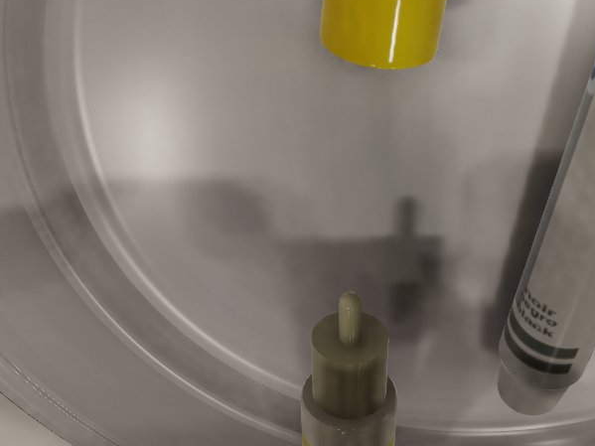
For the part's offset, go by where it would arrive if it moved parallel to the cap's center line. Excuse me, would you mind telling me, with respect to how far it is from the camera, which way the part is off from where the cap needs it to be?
Too near the camera
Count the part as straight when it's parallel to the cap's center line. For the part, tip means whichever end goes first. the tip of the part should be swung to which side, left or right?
right
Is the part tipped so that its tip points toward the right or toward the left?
Its tip points toward the left.
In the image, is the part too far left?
No
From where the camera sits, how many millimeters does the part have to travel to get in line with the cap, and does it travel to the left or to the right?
1.1 mm, to the left
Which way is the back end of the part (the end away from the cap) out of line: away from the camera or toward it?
Away from the camera
